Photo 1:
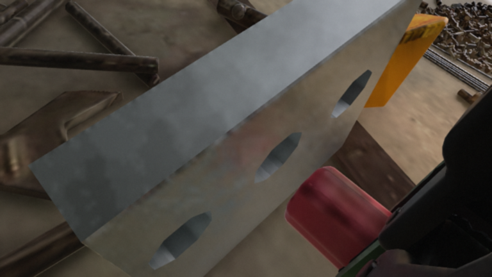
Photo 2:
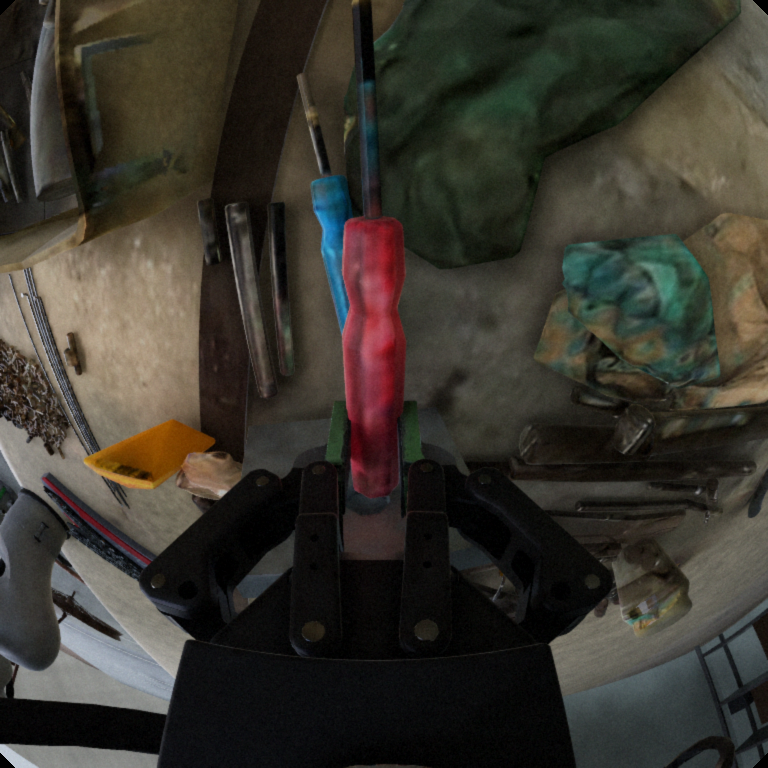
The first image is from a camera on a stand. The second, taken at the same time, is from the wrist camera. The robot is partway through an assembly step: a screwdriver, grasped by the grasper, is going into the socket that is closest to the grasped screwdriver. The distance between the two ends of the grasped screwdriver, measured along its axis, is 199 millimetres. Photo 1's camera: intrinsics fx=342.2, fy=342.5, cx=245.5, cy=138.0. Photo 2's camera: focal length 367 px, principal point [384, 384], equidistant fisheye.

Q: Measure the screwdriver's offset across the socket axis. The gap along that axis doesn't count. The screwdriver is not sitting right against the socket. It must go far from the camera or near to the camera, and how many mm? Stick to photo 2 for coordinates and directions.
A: Far from the camera, by 3.4 mm.

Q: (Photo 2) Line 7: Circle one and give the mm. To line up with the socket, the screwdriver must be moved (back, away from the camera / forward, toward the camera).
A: Back, away from the camera, 3.4 mm

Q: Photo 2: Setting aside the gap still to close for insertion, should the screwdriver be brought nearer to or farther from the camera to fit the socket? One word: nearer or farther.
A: farther

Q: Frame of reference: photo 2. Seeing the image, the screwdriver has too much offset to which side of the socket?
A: The right

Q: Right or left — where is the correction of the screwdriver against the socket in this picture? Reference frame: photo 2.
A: Left

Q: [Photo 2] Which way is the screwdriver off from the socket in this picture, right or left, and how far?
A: Right, 4.7 mm

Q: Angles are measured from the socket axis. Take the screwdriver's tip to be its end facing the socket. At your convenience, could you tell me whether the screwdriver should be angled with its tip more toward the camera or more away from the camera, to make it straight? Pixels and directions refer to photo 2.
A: Toward

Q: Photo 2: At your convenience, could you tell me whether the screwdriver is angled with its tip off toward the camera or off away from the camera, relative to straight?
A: Away

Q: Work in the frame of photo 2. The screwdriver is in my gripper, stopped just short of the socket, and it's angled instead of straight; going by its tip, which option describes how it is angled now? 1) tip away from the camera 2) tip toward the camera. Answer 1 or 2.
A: 1
